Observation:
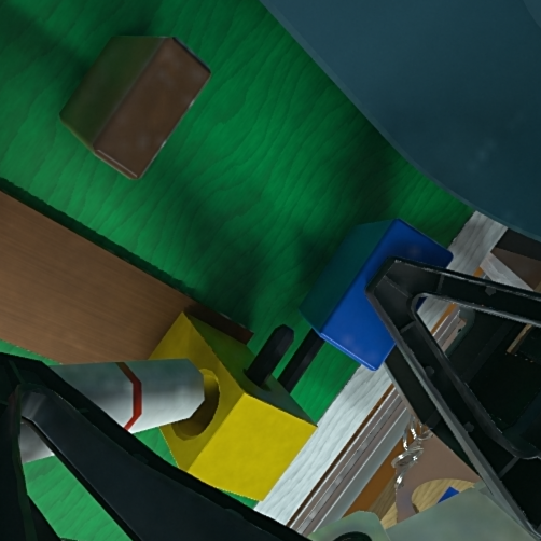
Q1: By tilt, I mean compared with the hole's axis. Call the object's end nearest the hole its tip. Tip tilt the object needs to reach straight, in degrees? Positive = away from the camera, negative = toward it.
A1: -29°

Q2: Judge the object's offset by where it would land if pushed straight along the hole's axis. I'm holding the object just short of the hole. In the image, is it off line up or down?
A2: up

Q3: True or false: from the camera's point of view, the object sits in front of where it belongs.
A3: False

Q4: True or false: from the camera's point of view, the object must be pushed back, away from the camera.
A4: False

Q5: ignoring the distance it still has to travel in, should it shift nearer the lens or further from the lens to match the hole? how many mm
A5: nearer the lens, 1 mm

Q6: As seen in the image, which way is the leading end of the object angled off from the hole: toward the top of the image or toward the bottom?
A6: top

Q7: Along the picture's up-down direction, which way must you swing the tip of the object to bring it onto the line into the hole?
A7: Downward
